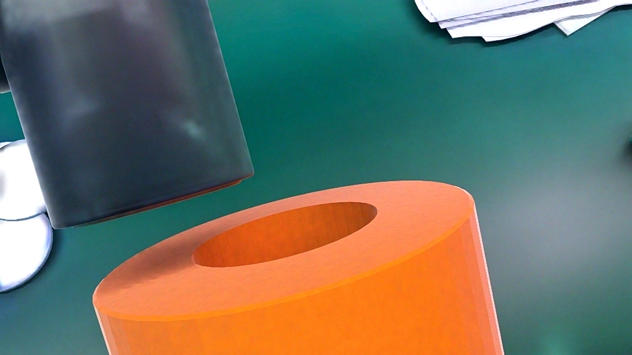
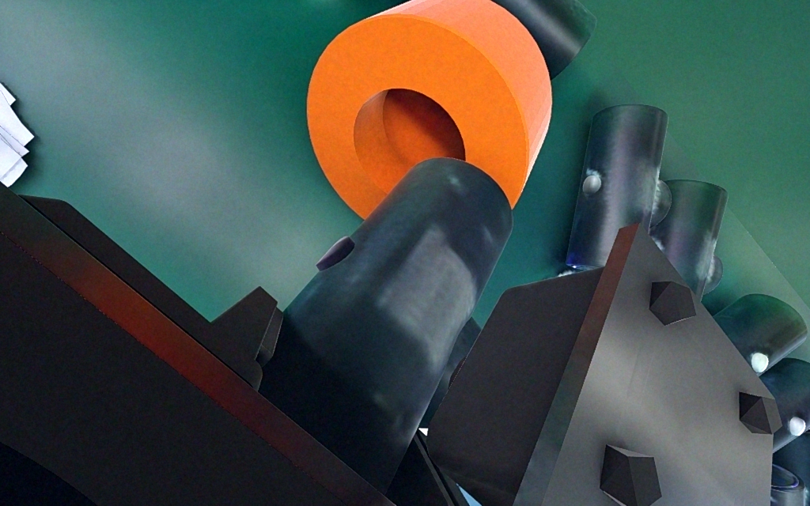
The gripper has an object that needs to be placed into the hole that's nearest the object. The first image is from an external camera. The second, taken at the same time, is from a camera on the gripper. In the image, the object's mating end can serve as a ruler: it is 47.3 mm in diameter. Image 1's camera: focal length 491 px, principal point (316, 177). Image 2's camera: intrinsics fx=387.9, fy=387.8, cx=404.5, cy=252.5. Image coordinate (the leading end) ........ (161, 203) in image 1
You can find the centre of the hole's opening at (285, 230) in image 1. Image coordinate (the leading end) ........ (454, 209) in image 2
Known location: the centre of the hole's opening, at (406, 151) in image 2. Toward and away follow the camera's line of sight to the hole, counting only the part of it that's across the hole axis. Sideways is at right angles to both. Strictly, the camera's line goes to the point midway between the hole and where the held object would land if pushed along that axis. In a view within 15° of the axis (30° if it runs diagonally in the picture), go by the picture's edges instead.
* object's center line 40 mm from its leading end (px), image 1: (114, 42)
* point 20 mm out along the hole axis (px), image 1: (267, 161)
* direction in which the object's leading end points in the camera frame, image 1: [0.26, 0.96, 0.06]
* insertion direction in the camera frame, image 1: [0.23, 0.96, 0.14]
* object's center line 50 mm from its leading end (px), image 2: (394, 299)
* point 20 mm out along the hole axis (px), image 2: (385, 173)
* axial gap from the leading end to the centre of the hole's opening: 17.4 mm
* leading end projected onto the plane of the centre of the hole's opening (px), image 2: (468, 187)
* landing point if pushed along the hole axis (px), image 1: (180, 271)

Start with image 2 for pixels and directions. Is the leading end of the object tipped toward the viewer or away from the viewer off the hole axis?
toward

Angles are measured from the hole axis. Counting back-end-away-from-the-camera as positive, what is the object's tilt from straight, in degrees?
5 degrees

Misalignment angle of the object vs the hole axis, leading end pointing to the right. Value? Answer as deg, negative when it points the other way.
1

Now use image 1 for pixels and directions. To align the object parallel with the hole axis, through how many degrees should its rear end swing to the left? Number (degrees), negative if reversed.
0

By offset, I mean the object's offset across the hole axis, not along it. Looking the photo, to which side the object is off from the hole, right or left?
Left
